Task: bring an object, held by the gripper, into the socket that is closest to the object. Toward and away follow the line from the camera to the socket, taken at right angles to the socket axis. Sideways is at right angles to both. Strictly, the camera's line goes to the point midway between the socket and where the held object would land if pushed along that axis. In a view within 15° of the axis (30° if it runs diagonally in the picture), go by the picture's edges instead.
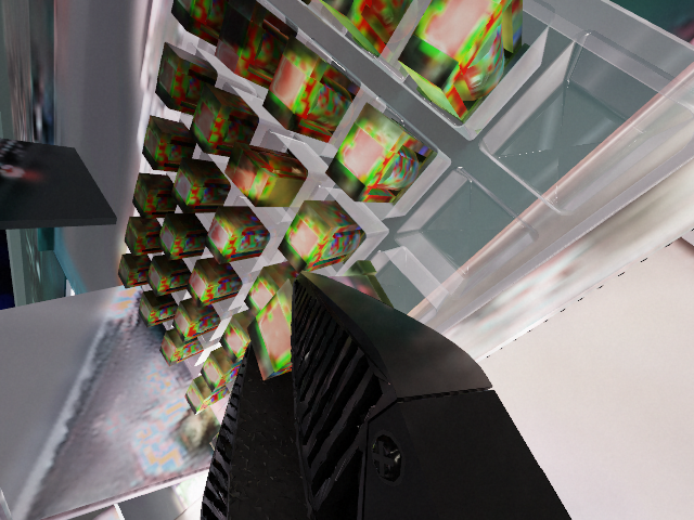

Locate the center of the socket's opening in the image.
[381, 304]
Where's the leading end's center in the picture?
[372, 311]
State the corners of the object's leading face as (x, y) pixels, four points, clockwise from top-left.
[341, 298], [374, 268], [410, 328], [370, 354]
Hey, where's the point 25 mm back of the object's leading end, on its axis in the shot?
[334, 319]
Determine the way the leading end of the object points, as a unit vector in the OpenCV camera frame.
[0.67, 0.02, 0.74]
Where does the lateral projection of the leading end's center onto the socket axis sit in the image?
[371, 311]
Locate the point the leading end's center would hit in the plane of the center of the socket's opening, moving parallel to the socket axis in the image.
[382, 304]
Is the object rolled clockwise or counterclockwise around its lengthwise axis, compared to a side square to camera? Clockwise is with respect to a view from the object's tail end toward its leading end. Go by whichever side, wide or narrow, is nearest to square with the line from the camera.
Counterclockwise
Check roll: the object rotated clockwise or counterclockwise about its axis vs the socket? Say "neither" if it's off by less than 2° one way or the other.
Clockwise
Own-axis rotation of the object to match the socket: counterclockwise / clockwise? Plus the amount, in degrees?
Counterclockwise, 4°
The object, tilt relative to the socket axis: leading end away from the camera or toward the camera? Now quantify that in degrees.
Toward, 1°
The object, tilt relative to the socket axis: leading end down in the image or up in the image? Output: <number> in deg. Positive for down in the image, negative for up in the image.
14
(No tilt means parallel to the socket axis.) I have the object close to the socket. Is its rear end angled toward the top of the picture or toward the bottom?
Top
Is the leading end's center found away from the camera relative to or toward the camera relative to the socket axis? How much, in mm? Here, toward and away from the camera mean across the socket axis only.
0 mm
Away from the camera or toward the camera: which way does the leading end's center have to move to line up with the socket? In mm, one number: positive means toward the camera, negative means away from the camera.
0
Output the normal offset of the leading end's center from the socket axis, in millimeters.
0 mm
